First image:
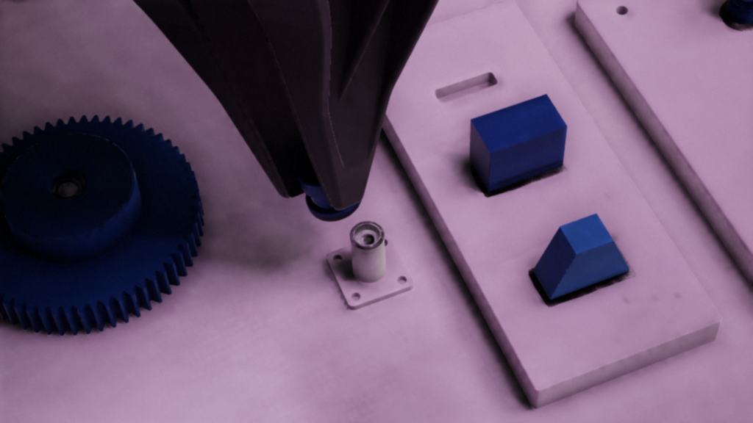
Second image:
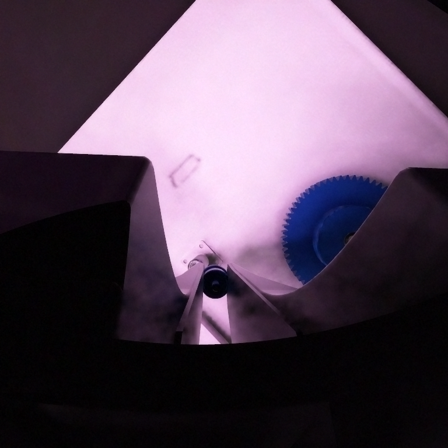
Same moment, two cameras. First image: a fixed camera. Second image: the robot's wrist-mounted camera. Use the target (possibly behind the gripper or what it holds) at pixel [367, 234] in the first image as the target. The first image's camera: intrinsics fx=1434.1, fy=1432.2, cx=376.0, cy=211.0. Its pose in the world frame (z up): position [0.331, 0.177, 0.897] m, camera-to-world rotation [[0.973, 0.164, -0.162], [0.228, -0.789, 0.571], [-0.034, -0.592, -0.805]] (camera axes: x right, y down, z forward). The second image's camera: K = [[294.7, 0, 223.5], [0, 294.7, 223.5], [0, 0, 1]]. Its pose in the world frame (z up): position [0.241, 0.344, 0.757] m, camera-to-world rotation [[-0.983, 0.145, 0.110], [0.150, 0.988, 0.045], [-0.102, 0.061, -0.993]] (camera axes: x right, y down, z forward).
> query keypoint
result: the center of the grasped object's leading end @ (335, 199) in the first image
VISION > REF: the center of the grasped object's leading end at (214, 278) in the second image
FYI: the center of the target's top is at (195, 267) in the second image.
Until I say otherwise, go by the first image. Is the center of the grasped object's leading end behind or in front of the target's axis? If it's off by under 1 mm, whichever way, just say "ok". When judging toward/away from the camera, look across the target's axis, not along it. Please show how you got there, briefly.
The first image: leading end at (335, 199), target at (367, 234)
The second image: leading end at (214, 278), target at (195, 267)
Let g be the gap along the axis, d the offset away from the first image's camera, and s the offset to the right in the first image
s ≈ -6.9 mm
In the first image it looks 9.0 mm out along the axis: 0.58 g + 0.81 d + 0.01 s = 9.0
In the second image it looks 10.1 mm across the axis (right is positive): 0.94 d - 0.35 s = 10.1
Solving: g = 4.2 mm, d = 8.2 mm
So: behind
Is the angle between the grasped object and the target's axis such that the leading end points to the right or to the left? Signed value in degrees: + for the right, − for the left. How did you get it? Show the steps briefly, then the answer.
Leading end at (335, 199)
10 mm back along its center line: (325, 175)
If it were straight, that would be at (333, 174)
The difference has a component of 8.0 px to the left
At about 4.22 px/mm, that's 8.0 / 4.22 = 1.9 mm
Its back end leans asin(1.9 / 10) = 11° that way, so its leading end points to the right
So: +11
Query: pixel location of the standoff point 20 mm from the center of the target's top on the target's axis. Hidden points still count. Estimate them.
(363, 184)
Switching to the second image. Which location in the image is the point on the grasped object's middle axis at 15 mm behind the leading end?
(215, 284)
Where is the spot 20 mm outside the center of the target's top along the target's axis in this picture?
(186, 277)
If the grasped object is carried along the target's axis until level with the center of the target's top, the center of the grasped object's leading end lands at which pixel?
(215, 276)
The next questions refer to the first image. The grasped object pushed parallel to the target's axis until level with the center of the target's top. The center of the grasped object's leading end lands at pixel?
(336, 209)
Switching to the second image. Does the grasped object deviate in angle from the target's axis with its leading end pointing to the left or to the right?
left
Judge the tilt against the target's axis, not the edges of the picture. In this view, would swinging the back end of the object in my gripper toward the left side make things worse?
No
